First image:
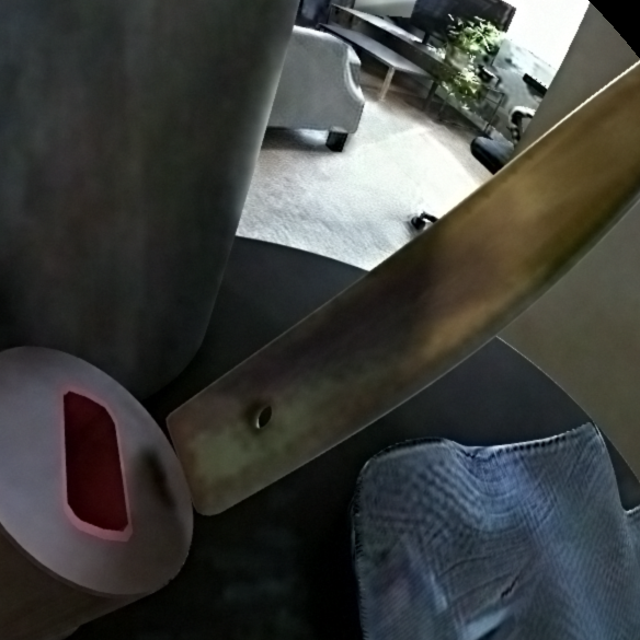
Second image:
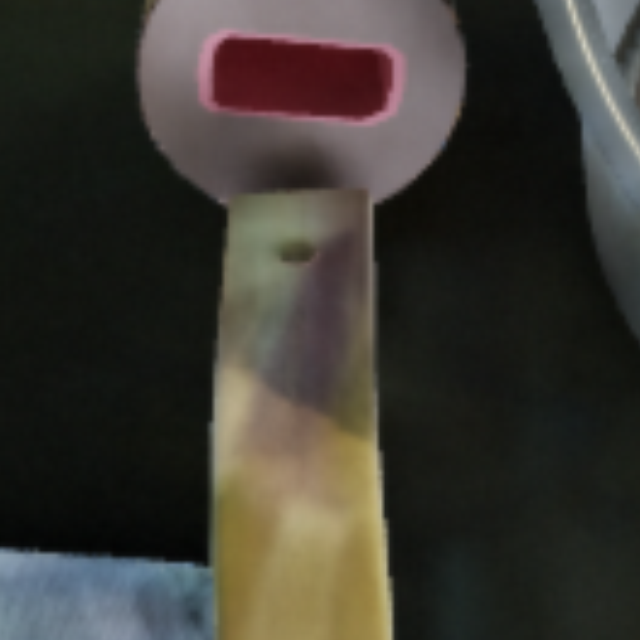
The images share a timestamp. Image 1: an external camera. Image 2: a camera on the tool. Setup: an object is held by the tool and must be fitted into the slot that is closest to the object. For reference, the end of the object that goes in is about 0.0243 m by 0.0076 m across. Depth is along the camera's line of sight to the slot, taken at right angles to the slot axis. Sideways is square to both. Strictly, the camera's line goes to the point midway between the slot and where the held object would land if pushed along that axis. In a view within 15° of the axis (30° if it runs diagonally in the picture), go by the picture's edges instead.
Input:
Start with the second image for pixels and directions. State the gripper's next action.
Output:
Twist the object 10° clockwise, as seen from its tail end. Move the object 20.2 mm toward the camera. Then guide it straight in.
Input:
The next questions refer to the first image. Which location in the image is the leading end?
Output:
(186, 467)
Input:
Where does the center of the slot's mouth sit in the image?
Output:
(94, 456)
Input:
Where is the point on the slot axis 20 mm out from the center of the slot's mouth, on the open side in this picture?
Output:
(170, 392)
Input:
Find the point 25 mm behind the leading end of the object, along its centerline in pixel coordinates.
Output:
(283, 399)
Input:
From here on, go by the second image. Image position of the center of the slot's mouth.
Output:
(301, 79)
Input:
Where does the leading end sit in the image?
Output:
(300, 203)
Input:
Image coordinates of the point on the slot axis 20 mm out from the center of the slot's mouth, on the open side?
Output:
(303, 135)
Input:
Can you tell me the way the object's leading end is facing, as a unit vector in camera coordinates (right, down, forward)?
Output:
[-0.03, -0.51, 0.86]
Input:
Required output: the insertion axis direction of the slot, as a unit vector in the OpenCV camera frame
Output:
[-0.04, -0.52, 0.86]
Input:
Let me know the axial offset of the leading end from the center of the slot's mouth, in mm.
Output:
5.2
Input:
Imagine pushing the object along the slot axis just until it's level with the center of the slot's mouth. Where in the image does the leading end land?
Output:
(300, 188)
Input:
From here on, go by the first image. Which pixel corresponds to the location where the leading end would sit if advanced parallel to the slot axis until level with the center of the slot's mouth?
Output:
(169, 479)
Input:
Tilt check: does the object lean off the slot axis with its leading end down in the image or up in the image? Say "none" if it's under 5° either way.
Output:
none
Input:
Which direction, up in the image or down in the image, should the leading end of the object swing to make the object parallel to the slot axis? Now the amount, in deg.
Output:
0°
